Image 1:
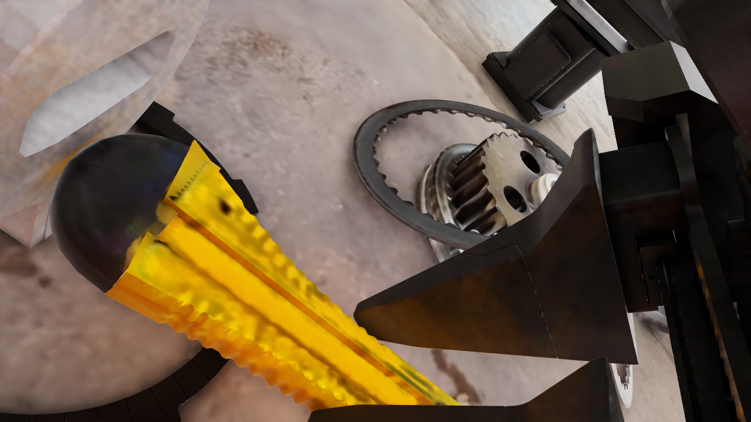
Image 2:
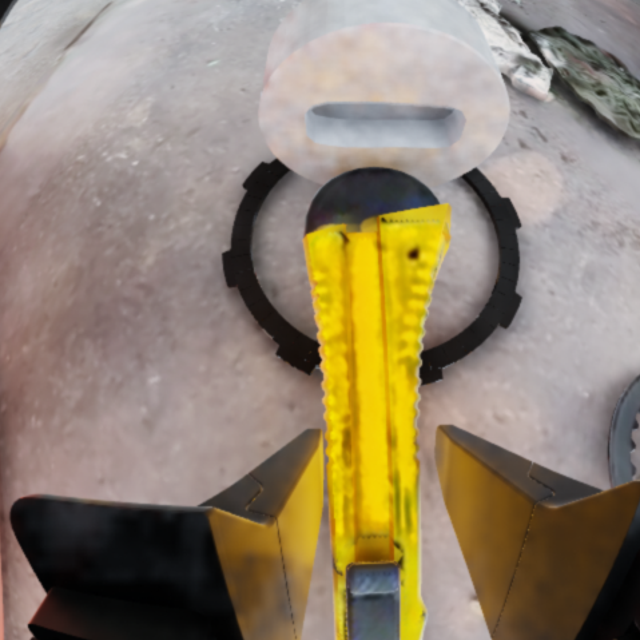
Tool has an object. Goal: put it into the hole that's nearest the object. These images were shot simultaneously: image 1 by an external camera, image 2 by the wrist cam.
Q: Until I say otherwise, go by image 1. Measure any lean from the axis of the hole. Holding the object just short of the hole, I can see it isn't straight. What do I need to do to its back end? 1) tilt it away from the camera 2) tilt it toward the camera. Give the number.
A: 2
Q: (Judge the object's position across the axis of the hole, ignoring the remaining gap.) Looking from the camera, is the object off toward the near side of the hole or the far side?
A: Far side
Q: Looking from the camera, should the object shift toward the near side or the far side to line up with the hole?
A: Near side
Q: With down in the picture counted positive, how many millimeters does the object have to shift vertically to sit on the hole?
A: -15.0 mm
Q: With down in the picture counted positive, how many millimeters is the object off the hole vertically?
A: 15.0 mm
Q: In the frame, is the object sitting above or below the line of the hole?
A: Below
